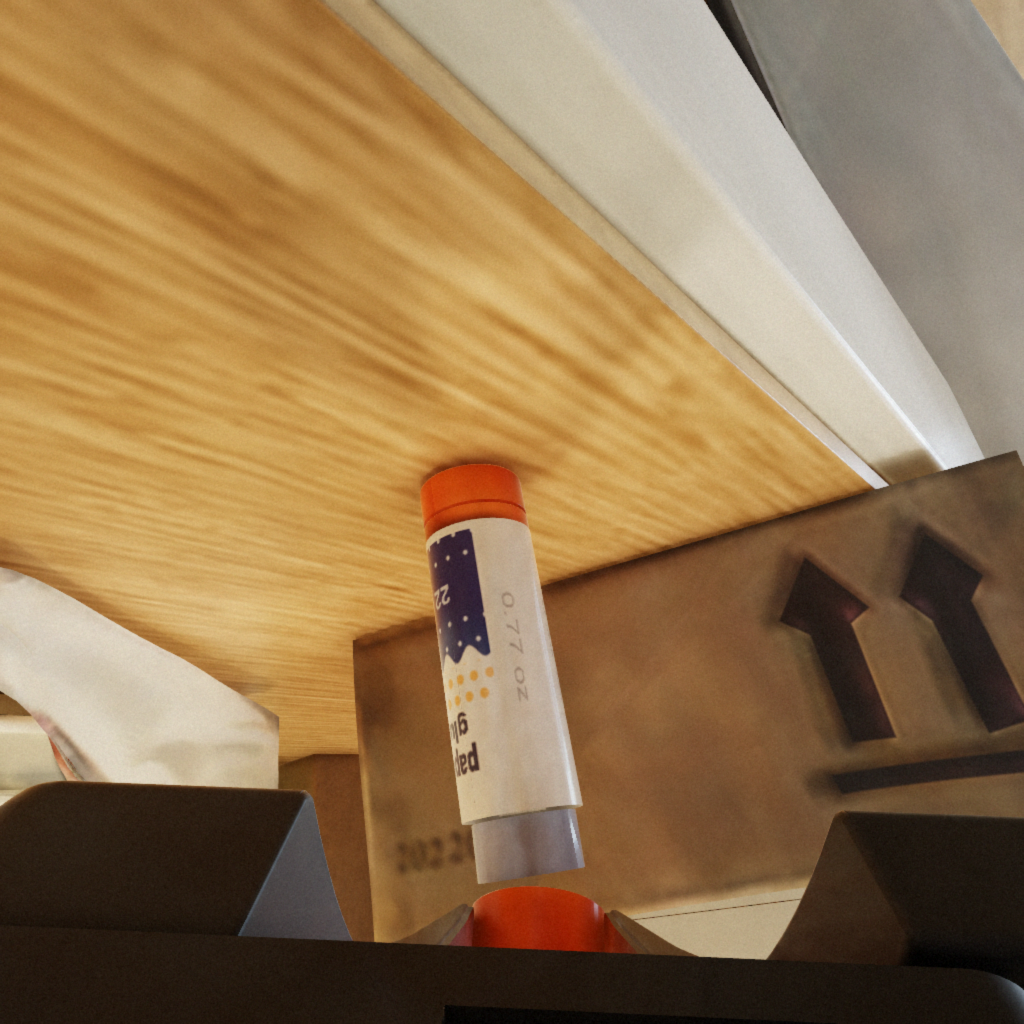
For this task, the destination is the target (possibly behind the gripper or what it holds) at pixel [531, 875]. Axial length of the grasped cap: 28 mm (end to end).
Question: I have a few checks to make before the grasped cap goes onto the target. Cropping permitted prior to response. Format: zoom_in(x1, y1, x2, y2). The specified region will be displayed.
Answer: zoom_in(450, 814, 660, 1024)
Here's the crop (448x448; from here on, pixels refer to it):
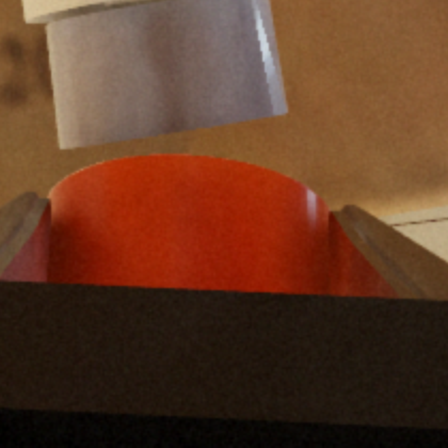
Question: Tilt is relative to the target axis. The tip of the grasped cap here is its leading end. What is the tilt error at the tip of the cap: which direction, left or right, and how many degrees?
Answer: Right, 11°
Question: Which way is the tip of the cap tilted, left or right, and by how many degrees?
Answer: Right, 11 degrees
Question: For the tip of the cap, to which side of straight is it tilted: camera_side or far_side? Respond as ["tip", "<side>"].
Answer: ["tip", "far_side"]
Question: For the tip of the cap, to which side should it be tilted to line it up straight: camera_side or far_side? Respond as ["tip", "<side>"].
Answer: ["tip", "camera_side"]
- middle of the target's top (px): (174, 131)
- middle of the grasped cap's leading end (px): (189, 216)
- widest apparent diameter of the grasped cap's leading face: 290 px
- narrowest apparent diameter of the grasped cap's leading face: 120 px
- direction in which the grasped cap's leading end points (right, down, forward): [0.06, -0.65, 0.76]
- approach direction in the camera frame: [-0.14, -0.90, 0.42]
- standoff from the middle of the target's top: 7.3 mm
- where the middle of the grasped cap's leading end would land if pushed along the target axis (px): (176, 130)
